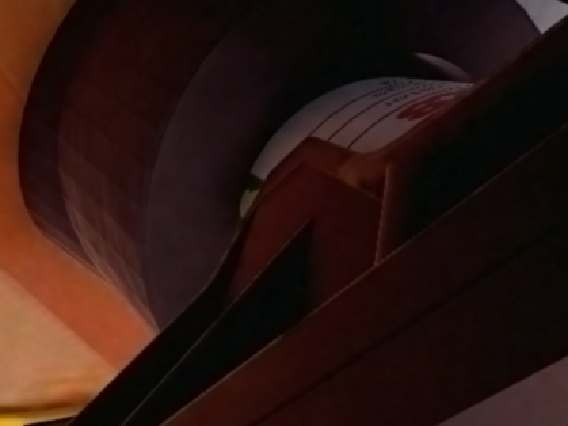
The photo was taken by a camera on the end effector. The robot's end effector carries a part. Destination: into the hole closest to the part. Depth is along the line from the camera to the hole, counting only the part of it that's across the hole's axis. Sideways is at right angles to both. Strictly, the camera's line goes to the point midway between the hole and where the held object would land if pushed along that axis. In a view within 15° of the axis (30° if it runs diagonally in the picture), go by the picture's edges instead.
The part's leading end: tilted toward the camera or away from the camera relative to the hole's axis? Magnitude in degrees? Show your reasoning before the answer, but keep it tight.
Leading end at (392, 236)
10 mm back along its center line: (410, 246)
If it were straight, that would be at (419, 251)
The difference has a component of 9.3 px toward the camera
At about 3.77 px/mm, that's 9.3 / 3.77 = 2.5 mm
Its rear end leans asin(2.5 / 10) = 14° that way, so its leading end points away from the camera
So: Away, 14°

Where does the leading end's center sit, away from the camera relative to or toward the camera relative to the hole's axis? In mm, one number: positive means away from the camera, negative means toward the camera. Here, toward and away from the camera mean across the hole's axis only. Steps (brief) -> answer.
Leading end at (392, 236), hole at (393, 210)
Gap along the axis ≈ 10.0 mm
Pushed straight in, it lands at (367, 221)
Its miss has a component of 17.7 px toward the camera
Scale that way ≈ 3.6 px/mm
Offset = 17.7 / 3.6 = 4.9 mm
So: -4.9

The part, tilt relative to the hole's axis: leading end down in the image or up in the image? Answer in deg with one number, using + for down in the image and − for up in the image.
+1

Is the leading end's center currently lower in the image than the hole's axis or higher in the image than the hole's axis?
Lower
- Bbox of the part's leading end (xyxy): [233, 77, 526, 382]
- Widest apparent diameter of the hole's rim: 315 px
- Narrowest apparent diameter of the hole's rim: 249 px
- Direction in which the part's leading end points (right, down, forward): [-0.45, -0.21, 0.87]
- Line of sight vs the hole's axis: 38°
